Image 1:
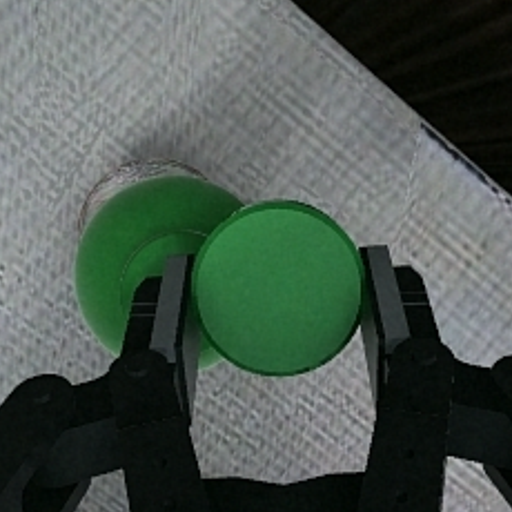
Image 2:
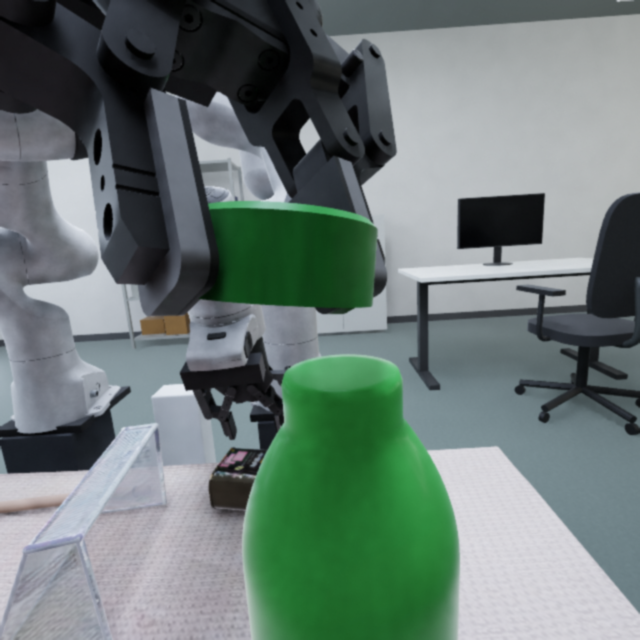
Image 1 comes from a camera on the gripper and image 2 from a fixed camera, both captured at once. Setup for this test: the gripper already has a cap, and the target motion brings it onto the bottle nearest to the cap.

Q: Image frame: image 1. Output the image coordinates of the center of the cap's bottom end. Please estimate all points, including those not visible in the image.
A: (278, 280)
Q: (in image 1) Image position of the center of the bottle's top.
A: (183, 295)
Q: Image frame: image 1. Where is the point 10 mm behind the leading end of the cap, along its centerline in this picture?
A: (278, 286)
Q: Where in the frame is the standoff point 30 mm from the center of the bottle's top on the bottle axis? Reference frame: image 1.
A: (190, 312)
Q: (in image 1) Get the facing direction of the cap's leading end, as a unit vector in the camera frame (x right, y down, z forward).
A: [0.02, -0.05, 1.00]
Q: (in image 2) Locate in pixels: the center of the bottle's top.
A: (341, 371)
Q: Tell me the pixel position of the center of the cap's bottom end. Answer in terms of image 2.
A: (281, 300)
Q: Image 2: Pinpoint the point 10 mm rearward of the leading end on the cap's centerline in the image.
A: (284, 254)
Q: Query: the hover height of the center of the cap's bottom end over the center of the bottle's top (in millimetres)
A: 24.3 mm
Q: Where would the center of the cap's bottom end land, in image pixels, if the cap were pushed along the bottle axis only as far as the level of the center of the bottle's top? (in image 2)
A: (290, 402)
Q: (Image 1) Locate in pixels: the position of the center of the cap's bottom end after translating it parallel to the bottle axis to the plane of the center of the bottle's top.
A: (263, 269)
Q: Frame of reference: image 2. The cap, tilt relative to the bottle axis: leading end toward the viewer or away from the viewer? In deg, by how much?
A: toward, 6 deg
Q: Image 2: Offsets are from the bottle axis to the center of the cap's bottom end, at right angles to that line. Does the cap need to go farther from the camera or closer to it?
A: Farther from the camera, by 18.6 mm.
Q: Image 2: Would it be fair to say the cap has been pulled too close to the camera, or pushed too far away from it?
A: pulled
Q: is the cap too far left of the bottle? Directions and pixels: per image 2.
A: yes
